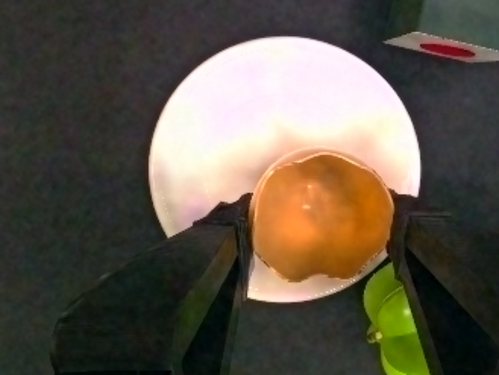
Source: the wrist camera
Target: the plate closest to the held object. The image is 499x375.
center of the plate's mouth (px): [286, 177]
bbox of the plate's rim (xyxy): [161, 52, 404, 290]
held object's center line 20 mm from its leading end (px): [317, 209]
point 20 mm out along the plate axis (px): [288, 191]
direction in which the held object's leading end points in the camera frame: [-0.16, -0.37, 0.92]

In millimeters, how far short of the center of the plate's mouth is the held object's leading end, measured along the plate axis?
Can't tell exactly from nearly end-on: roughly 0 to 14 mm. A look from the side would help.
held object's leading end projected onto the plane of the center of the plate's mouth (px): [306, 179]
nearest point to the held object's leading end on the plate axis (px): [286, 181]

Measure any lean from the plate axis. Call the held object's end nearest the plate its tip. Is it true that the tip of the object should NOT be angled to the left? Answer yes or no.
yes

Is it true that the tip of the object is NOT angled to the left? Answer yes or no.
no

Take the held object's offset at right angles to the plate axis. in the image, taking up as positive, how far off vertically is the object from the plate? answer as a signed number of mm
-0.9 mm

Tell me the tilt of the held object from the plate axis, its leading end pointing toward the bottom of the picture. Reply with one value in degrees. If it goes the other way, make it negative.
-11

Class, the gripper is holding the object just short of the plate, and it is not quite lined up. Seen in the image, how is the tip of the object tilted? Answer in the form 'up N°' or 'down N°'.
up 11°

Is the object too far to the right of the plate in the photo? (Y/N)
Y
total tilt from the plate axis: 12°
